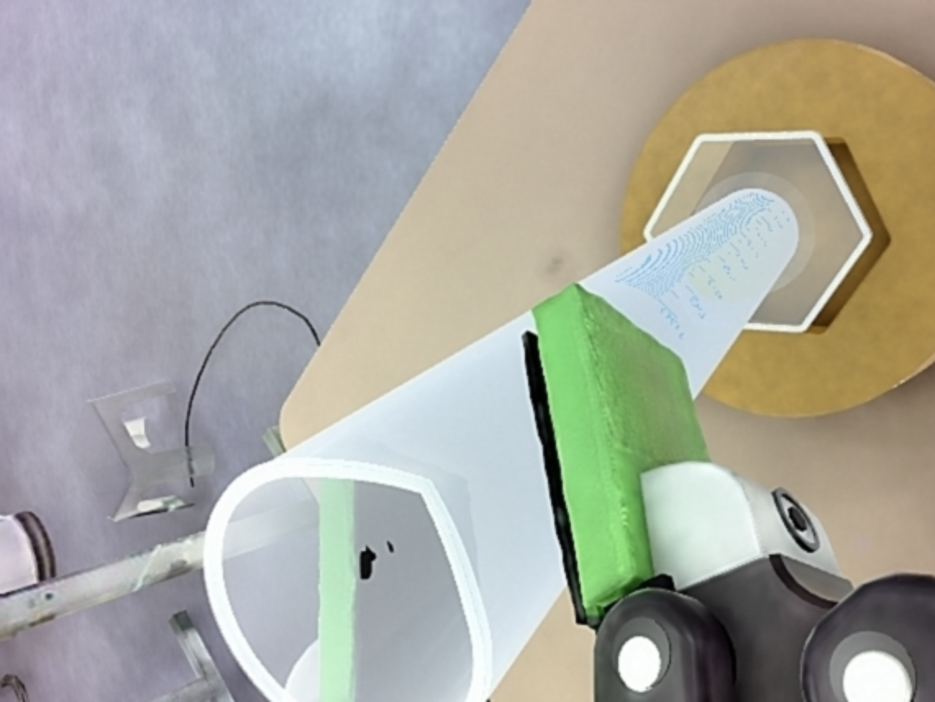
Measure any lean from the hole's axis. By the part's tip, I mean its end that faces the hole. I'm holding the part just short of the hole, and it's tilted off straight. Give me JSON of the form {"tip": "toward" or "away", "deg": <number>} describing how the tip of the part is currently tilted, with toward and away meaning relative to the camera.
{"tip": "away", "deg": 13.4}
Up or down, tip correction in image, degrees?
Down 8.7°
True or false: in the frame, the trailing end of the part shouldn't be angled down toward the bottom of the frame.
True
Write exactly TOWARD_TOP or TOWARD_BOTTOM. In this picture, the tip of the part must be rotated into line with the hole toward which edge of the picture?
TOWARD_BOTTOM
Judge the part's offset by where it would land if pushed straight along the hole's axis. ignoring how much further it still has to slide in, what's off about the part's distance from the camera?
it's too far
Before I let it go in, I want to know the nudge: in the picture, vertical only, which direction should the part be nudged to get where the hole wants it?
Down
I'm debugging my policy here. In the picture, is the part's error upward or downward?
Upward
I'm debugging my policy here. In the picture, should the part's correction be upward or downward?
Downward
